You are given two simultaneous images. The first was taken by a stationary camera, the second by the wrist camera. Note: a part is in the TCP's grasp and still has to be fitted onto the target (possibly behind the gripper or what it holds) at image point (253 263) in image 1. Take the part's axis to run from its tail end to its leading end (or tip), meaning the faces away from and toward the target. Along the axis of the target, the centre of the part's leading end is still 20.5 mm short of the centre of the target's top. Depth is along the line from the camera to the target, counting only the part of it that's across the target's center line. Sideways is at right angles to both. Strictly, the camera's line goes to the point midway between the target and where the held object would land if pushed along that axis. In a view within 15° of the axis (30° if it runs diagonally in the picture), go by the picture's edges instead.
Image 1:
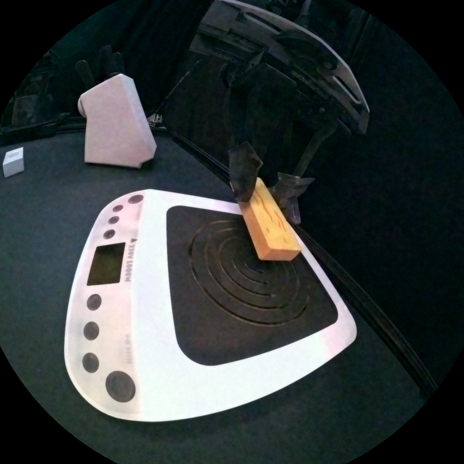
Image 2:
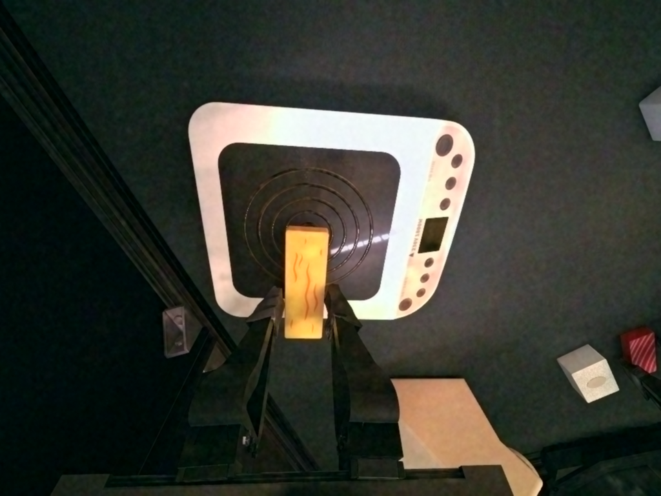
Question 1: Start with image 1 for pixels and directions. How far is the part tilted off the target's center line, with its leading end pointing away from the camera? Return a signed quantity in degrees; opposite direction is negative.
+6
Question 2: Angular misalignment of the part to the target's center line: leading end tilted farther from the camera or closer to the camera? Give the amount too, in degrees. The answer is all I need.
6° farther
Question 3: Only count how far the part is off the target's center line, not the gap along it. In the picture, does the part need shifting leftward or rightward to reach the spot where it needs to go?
It needs shifting rightward.
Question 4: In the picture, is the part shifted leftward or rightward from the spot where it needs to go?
It's shifted leftward.
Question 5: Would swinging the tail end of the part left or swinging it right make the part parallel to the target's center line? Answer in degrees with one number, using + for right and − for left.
-5
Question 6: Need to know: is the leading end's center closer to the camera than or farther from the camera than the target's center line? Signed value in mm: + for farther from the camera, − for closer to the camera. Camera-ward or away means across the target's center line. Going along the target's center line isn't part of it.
+20.6
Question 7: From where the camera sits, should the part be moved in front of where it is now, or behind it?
in front
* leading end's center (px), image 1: (256, 215)
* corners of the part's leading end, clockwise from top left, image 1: (228, 181), (254, 188), (291, 261), (258, 261)
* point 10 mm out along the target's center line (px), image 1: (260, 252)
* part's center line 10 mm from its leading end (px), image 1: (263, 205)
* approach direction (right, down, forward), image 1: [-0.37, 0.75, 0.55]
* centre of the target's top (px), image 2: (311, 234)
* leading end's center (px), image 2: (305, 280)
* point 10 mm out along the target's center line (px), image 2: (311, 240)
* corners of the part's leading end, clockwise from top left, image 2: (287, 225), (328, 227), (321, 328), (286, 327)
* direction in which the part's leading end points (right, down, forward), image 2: [-0.06, -0.33, 0.94]
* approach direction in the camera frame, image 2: [-0.05, -0.46, 0.89]
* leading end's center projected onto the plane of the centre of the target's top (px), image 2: (306, 264)
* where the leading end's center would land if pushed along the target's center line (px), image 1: (244, 237)
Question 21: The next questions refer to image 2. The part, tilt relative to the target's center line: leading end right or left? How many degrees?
0°
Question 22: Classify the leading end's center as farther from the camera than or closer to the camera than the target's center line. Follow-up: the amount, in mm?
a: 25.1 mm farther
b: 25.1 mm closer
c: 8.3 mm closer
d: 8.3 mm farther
a
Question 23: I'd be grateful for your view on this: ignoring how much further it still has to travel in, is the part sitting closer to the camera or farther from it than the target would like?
farther
